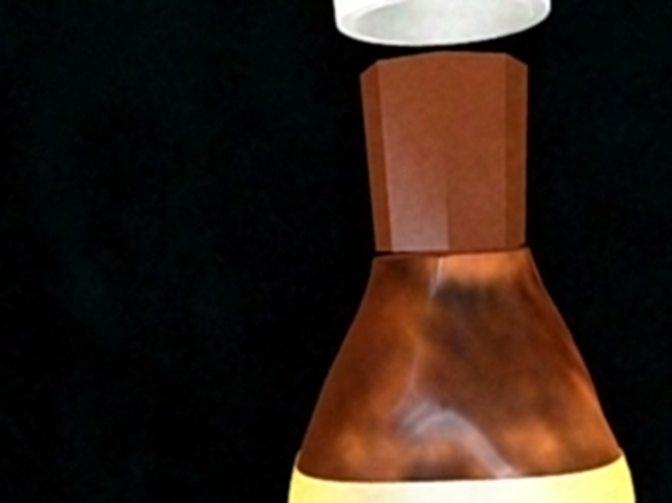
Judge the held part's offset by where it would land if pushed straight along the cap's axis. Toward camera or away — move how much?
1.5 mm away from the camera.
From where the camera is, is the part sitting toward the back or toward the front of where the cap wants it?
front
